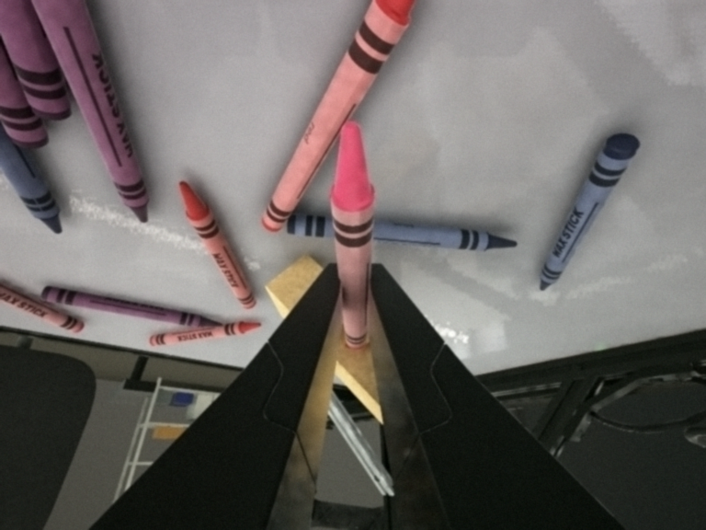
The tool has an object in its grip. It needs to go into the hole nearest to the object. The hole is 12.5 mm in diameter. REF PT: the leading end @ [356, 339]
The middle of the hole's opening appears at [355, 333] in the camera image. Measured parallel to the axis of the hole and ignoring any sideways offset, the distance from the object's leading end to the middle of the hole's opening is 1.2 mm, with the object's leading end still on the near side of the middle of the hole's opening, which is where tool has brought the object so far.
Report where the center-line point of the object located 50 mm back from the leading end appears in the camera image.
[354, 274]
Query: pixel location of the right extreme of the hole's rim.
[371, 332]
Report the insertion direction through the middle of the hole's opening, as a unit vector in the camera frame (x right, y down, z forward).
[0.03, 0.52, 0.85]
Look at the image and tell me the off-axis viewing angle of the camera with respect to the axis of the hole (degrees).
20°
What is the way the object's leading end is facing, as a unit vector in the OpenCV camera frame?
[0.02, 0.53, 0.85]
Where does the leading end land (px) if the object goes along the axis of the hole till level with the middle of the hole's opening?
[356, 340]
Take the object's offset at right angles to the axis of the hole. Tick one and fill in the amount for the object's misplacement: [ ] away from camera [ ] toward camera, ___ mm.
Toward camera, 3.0 mm
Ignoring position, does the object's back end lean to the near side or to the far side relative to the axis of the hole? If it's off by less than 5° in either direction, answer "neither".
neither
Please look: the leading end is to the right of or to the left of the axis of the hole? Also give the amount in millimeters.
right, 0.3 mm
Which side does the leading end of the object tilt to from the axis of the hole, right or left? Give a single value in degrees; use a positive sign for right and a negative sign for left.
-1
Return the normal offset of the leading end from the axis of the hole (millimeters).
3.1 mm
